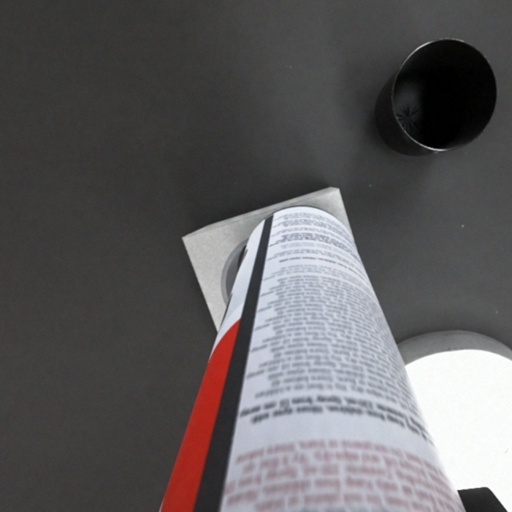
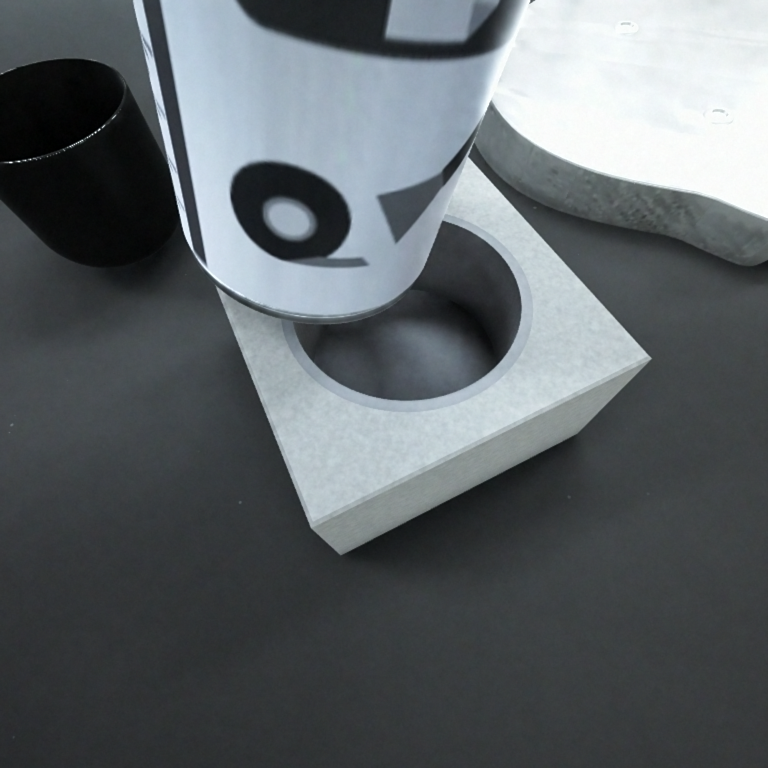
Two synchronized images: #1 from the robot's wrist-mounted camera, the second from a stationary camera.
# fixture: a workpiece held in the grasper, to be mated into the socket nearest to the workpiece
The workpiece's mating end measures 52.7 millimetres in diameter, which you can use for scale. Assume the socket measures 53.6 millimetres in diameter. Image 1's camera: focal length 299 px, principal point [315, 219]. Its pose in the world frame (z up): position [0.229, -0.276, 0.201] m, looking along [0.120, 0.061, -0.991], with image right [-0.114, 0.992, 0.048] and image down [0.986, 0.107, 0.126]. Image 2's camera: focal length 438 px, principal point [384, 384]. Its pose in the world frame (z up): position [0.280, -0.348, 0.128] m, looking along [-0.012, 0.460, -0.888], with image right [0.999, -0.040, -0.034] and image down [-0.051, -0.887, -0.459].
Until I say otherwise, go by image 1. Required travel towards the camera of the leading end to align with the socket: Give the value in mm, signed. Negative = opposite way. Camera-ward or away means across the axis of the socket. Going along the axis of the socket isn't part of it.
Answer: -21.0
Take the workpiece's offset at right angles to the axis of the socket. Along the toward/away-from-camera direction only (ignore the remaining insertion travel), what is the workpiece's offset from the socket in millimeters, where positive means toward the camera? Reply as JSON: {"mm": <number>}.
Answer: {"mm": 21.0}
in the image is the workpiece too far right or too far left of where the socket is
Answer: too far right
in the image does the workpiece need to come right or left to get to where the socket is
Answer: left
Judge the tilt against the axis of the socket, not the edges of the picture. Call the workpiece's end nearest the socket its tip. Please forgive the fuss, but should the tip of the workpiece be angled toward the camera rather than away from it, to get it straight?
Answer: No
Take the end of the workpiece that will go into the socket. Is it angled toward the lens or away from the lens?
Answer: Toward the lens
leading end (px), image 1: [300, 254]
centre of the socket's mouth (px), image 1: [276, 284]
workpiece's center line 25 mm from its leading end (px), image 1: [301, 282]
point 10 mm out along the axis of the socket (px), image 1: [274, 291]
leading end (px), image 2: [311, 234]
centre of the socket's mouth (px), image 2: [405, 297]
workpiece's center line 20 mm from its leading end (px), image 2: [319, 150]
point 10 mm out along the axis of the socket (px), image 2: [405, 267]
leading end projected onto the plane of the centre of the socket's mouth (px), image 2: [319, 266]
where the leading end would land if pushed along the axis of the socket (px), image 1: [300, 249]
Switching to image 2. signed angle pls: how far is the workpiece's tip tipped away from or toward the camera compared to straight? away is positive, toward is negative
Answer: -2°
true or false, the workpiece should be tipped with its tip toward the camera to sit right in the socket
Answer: false
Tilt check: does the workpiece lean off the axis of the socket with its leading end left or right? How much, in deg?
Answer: 14° left
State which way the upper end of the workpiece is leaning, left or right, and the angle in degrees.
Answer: Right, 14 degrees
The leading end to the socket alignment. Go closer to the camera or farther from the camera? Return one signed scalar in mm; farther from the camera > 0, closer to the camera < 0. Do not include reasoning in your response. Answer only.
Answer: -12.5
